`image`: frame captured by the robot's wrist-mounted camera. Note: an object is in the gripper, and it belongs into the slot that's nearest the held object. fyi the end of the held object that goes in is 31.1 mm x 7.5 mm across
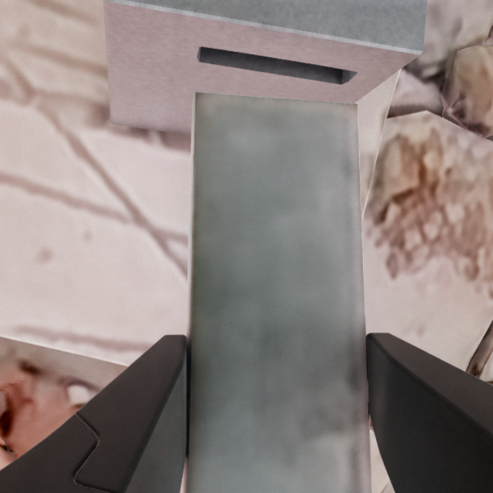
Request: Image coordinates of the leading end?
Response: x=274, y=101
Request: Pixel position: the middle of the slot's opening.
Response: x=276, y=66
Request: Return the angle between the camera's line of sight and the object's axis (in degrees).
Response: 71
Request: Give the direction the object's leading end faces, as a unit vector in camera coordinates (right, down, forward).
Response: [0.00, -1.00, 0.08]
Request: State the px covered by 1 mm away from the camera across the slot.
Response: 1.9
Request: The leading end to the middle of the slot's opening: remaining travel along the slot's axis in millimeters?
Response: 9.3 mm
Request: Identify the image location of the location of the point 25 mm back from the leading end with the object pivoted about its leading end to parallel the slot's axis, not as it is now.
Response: x=261, y=234
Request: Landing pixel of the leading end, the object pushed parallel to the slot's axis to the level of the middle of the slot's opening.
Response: x=278, y=52
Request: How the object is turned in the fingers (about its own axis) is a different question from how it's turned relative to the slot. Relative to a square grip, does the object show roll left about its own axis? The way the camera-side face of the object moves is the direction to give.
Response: no
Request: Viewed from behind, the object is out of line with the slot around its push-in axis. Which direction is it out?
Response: Clockwise
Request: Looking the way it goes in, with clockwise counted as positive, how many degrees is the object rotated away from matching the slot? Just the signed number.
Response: +2
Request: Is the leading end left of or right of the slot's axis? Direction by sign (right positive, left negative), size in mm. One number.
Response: 0.3
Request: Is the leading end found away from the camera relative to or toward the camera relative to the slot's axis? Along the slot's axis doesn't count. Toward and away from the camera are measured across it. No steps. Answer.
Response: toward
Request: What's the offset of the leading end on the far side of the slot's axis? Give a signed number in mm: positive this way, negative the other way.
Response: -6.9
